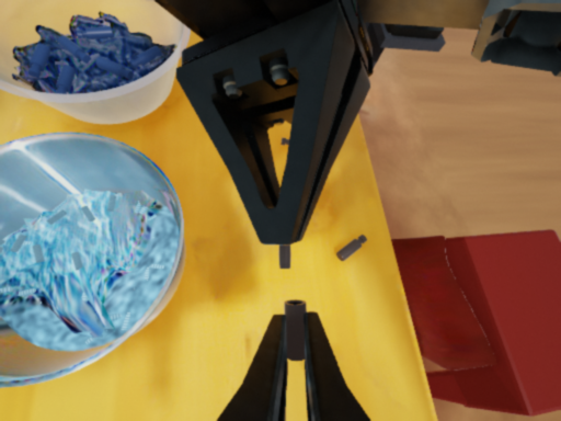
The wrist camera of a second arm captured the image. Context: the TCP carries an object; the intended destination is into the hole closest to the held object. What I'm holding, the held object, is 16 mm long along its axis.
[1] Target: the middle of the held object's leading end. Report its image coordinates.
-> [285, 268]

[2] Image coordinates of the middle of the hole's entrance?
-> [295, 302]

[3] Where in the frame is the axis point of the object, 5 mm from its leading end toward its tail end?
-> [284, 256]

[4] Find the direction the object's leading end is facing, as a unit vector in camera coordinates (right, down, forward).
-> [0.02, 0.99, -0.11]

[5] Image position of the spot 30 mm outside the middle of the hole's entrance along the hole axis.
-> [293, 224]

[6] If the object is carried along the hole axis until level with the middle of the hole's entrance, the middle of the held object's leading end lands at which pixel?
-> [285, 298]

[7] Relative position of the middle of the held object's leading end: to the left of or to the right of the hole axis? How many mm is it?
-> left, 3.8 mm

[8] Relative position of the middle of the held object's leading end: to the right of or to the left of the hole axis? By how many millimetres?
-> left, 3.8 mm

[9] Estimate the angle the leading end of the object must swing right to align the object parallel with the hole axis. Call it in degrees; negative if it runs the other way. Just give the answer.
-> 0

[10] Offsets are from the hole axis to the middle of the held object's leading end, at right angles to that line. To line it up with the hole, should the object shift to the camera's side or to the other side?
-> the camera's side

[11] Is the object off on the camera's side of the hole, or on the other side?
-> the other side

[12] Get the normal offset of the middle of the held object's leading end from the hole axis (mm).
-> 8.1 mm
